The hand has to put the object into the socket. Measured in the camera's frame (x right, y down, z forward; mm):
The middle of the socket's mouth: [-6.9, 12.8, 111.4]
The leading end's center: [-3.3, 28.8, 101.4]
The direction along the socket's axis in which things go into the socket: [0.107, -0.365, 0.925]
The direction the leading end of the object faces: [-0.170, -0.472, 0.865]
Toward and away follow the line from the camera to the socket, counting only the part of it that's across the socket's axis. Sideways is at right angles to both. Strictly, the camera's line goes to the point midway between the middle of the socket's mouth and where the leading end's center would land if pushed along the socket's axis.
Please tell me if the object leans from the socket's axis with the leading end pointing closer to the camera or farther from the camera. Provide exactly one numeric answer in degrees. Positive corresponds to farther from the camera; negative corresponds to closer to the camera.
-3
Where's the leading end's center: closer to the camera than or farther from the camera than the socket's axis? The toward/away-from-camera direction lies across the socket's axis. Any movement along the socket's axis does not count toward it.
farther
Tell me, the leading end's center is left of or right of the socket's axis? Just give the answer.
right
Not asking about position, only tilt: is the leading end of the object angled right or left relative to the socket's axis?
left
